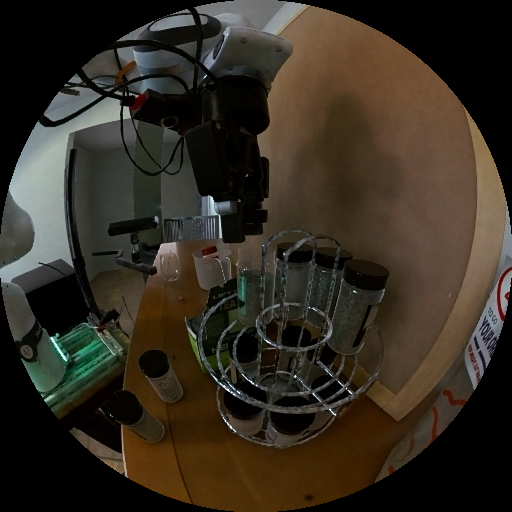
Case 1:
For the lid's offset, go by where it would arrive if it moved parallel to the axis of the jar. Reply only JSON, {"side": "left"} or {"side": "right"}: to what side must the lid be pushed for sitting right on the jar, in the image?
{"side": "right"}
